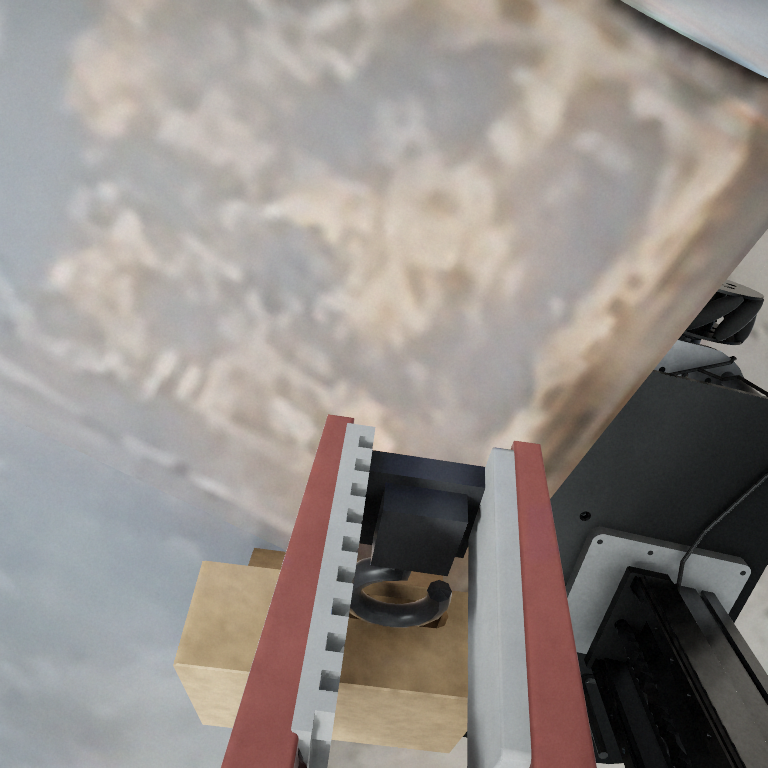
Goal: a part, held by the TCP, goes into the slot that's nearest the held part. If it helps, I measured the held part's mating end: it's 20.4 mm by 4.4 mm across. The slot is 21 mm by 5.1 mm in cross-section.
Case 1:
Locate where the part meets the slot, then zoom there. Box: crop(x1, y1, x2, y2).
crop(190, 420, 470, 700)
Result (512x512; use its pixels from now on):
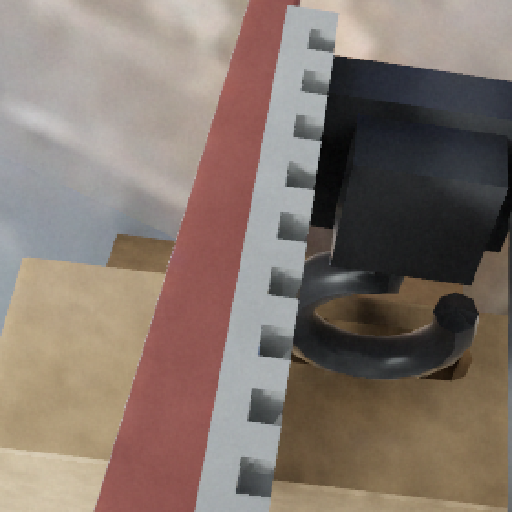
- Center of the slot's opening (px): (374, 348)
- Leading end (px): (358, 367)
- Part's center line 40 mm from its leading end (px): (429, 124)
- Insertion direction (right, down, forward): [-0.09, 0.64, 0.77]
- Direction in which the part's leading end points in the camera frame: [-0.14, 0.73, 0.67]
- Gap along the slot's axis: 2.3 mm
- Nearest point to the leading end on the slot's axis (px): (376, 340)
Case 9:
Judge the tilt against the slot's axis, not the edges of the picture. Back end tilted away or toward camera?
away
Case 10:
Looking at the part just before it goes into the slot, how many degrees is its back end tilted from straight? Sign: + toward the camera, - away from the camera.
-8°
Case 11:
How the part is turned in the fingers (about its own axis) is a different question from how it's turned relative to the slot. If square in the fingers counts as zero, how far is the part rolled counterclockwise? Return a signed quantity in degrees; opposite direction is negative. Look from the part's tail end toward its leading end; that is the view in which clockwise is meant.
1
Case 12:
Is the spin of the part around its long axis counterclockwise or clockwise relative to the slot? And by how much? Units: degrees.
0°
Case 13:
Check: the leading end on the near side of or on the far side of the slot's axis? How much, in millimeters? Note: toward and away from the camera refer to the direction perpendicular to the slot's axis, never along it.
Near side, 3.3 mm
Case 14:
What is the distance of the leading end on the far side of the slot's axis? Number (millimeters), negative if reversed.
-3.3
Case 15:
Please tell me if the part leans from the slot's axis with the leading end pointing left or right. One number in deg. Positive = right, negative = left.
-1
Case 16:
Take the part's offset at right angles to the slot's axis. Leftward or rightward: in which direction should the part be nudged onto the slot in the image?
Rightward
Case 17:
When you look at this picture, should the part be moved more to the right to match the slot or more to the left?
right
